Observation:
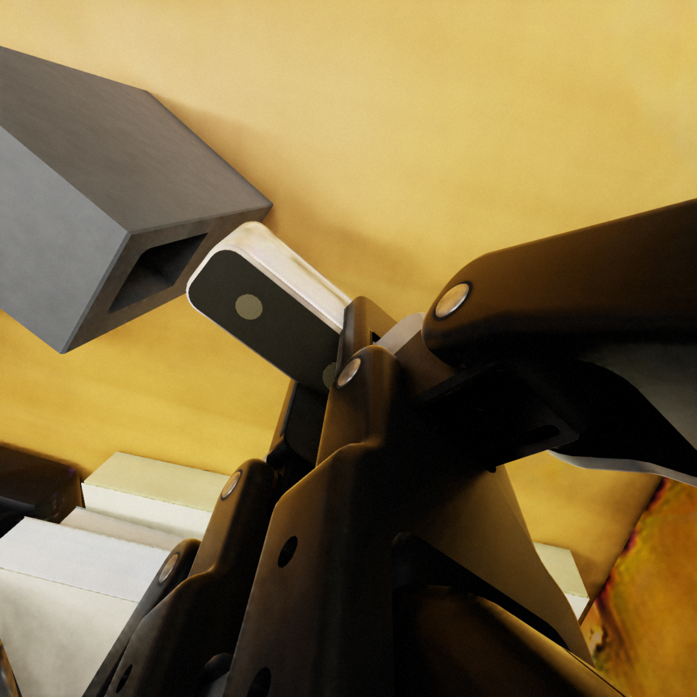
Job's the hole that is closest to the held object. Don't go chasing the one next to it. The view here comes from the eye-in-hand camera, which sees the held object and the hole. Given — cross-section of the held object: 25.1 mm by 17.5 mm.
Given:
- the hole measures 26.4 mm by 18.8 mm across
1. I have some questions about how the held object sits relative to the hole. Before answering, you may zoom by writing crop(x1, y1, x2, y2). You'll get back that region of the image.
crop(80, 30, 470, 420)
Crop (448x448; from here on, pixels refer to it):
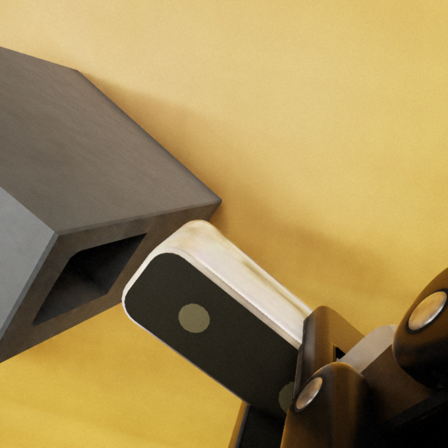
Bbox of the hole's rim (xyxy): [27, 232, 147, 329]
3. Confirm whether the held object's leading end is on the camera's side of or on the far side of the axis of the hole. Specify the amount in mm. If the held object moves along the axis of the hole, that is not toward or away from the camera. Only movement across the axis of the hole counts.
Camera's side, 5.6 mm
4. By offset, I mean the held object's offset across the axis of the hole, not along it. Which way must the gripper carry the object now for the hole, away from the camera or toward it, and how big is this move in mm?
Away from the camera, 5.6 mm.
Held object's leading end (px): (155, 254)
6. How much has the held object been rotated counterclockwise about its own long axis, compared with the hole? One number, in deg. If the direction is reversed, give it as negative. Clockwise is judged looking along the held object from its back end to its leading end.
-3
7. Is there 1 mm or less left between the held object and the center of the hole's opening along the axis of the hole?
No
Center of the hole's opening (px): (92, 276)
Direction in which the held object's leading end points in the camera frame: [-0.74, -0.59, -0.31]
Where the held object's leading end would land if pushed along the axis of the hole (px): (124, 228)
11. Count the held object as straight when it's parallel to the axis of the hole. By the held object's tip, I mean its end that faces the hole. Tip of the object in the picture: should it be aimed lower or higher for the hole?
higher
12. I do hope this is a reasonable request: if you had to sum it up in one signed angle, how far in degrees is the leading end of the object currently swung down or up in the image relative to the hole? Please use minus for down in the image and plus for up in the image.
-3°
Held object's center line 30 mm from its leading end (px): (273, 347)
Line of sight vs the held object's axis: 86°
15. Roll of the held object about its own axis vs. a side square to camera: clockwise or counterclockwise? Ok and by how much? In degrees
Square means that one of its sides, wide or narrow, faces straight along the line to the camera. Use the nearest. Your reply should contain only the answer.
Counterclockwise, 22°
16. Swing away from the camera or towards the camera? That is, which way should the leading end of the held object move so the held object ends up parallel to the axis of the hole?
Away
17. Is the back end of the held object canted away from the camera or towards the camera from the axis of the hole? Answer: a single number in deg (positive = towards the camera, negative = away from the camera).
-10
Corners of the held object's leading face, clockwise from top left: (157, 239), (191, 214), (152, 265), (111, 302)
